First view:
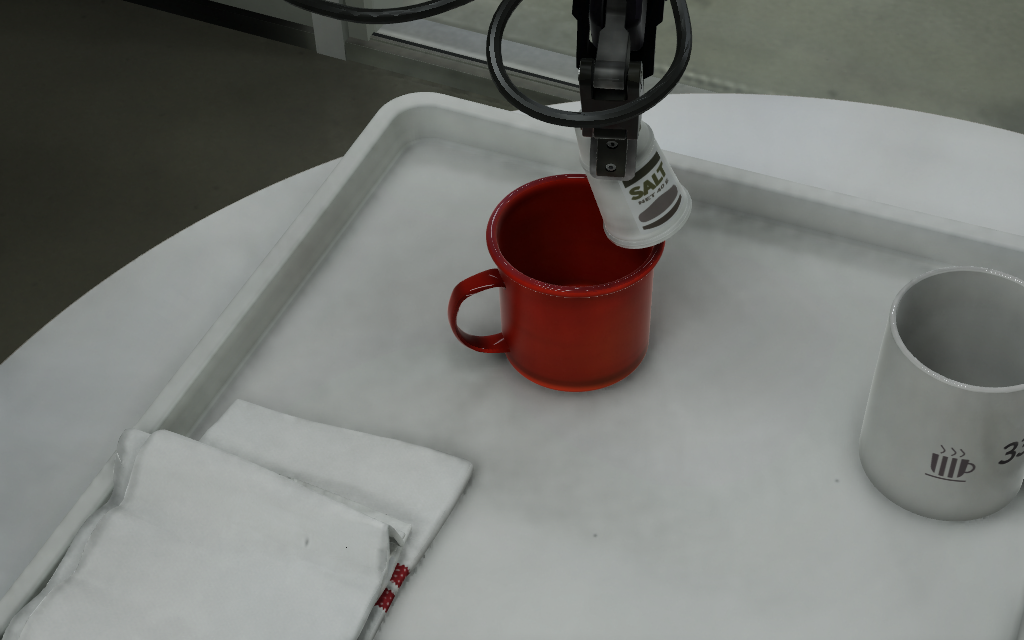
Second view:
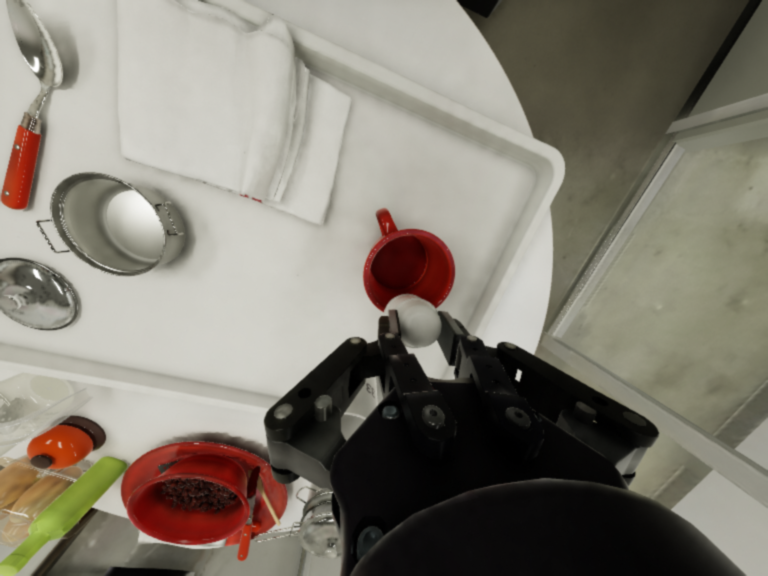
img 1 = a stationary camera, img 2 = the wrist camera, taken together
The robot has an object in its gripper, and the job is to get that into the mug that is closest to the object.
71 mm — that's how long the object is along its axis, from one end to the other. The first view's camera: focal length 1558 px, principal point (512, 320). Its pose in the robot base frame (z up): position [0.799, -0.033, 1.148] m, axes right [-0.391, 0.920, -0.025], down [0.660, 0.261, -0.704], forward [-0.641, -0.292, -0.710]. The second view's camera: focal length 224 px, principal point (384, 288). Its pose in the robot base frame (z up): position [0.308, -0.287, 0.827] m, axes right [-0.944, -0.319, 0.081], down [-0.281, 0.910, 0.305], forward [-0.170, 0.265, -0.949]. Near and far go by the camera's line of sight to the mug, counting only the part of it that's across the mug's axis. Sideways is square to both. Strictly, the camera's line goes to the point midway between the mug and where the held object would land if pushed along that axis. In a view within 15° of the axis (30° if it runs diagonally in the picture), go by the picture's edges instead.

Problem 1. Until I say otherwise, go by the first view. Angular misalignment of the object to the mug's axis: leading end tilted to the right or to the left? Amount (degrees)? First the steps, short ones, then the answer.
Leading end at (648, 215)
20 mm back along its center line: (635, 187)
If it were straight, that would be at (649, 184)
The difference has a component of 14.5 px to the left
At about 2.05 px/mm, that's 14.5 / 2.05 = 7.1 mm
Its back end leans asin(7.1 / 20) = 21° that way, so its leading end points to the right
So: right, 21°
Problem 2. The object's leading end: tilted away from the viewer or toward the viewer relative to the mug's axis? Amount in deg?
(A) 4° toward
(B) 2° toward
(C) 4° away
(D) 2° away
D
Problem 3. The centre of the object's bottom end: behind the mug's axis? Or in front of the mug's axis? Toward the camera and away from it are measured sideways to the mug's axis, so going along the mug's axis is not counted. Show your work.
The first view: leading end at (648, 215), mug at (576, 229)
The second view: leading end at (407, 317), mug at (410, 277)
Let g be the gap along the axis, d the offset away from the first view's camera, and s the offset to the right in the first view
s ≈ 35.9 mm
In the first view it looks 7.2 mm out along the axis: 0.74 g + 0.67 d - 0.02 s = 7.2
In the second view it looks -25.7 mm across the axis (right is positive): 0.81 d - 0.59 s = -25.7
Solving: g = 15.8 mm, d = -5.6 mm
So: in front
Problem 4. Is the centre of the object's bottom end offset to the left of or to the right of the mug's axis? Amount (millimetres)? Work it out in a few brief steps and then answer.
Leading end at (648, 215), mug at (576, 229)
Gap along the axis ≈ 15.7 mm
Pushed straight in, it lands at (646, 239)
Its miss has a component of 71.0 px to the right
Scale that way ≈ 1.98 px/mm
Offset = 71.0 / 1.98 = 35.9 mm
So: right, 35.9 mm
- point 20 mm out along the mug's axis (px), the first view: (576, 200)
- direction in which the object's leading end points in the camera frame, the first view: [0.38, 0.65, 0.66]
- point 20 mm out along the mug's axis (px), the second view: (414, 282)
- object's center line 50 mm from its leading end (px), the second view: (416, 323)
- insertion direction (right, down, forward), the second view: [-0.08, -0.30, 0.95]
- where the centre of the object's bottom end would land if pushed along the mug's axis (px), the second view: (404, 311)
